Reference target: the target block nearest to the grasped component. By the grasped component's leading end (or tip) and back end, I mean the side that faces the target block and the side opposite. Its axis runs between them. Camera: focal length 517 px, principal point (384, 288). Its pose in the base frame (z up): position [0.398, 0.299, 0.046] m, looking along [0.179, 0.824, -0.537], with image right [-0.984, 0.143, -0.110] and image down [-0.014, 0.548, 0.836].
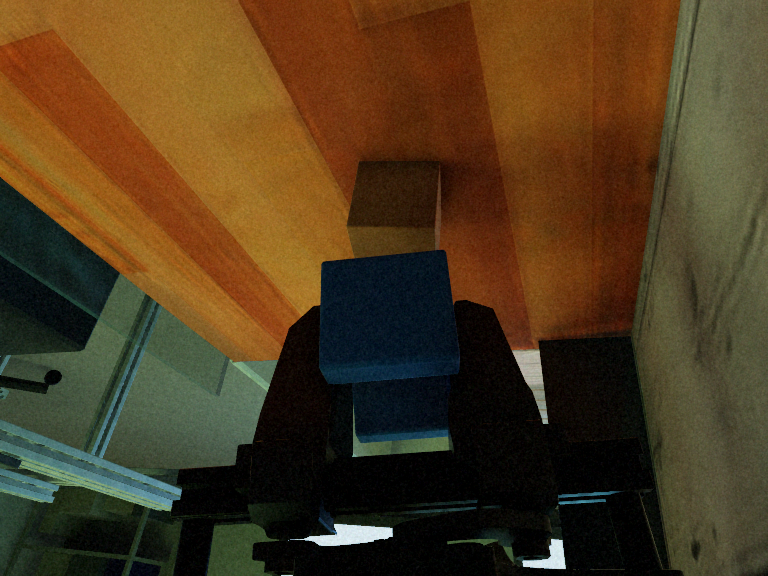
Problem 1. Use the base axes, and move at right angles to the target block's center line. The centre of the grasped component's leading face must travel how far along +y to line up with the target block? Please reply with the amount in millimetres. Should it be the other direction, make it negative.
14
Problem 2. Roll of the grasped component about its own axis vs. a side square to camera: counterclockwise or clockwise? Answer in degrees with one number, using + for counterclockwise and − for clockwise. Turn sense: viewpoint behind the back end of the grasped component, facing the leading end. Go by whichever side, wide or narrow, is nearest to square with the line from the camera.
3
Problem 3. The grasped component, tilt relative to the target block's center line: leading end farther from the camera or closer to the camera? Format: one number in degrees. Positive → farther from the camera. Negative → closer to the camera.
0
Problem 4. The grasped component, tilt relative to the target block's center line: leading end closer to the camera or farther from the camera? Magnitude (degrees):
0 degrees
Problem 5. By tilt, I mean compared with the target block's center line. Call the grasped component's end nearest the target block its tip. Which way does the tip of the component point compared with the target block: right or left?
Left
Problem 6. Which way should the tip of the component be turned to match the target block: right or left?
Right
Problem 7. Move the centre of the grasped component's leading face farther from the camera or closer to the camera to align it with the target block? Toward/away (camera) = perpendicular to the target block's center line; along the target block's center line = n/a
farther
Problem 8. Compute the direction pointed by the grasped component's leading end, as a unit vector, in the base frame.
[0.15, -0.04, -0.99]
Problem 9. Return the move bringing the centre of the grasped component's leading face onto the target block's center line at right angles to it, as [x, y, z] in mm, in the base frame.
[4.9, 13.8, 0.0]
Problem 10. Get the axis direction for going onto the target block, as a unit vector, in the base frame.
[0.00, 0.00, -1.00]
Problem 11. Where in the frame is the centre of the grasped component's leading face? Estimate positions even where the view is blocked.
(394, 313)
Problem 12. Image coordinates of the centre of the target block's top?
(394, 254)
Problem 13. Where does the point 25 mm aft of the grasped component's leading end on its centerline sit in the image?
(399, 398)
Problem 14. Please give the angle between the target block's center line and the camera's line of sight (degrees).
54 degrees
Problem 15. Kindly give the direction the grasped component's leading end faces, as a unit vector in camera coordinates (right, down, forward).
[-0.05, -0.85, 0.53]
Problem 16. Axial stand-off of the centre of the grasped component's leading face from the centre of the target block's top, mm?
31 mm
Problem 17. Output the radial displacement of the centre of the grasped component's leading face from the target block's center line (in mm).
15 mm
